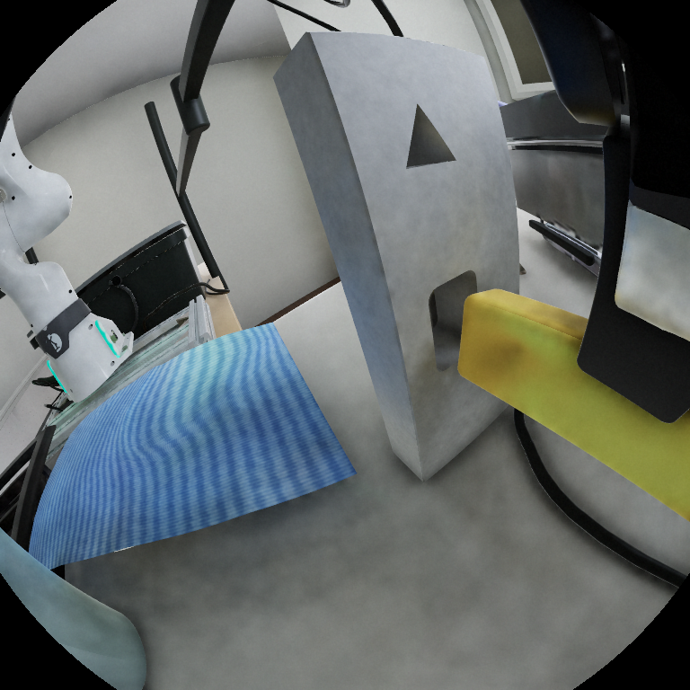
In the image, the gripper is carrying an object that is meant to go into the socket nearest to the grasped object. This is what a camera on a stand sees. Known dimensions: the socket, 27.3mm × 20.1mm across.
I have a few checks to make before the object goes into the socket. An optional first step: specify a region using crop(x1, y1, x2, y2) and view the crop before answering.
crop(370, 220, 680, 530)
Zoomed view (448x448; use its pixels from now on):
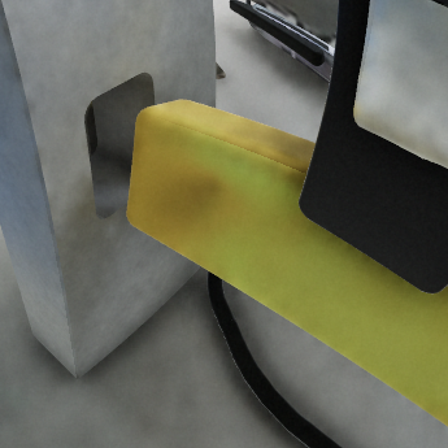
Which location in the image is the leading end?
[151, 158]
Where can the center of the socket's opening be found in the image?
[126, 147]
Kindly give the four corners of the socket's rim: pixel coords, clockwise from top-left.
[81, 105], [152, 65], [157, 178], [97, 225]
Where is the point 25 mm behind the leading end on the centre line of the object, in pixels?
[268, 211]
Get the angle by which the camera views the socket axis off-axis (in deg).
55
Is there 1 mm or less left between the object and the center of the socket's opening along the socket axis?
no
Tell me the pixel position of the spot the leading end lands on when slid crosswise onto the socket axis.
[151, 158]
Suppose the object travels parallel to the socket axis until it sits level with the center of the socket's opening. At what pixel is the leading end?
[126, 147]
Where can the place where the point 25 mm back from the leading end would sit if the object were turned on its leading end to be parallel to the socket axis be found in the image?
[268, 213]
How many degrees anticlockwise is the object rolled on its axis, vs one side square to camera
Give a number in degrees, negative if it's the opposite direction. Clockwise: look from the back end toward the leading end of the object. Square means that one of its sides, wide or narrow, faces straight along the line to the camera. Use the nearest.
27
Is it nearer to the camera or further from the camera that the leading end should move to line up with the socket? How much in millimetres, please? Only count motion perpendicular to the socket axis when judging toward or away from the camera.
0.2 mm nearer
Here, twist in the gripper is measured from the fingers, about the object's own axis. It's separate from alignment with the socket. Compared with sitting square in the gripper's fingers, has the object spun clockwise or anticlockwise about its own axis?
clockwise
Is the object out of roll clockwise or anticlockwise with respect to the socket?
clockwise
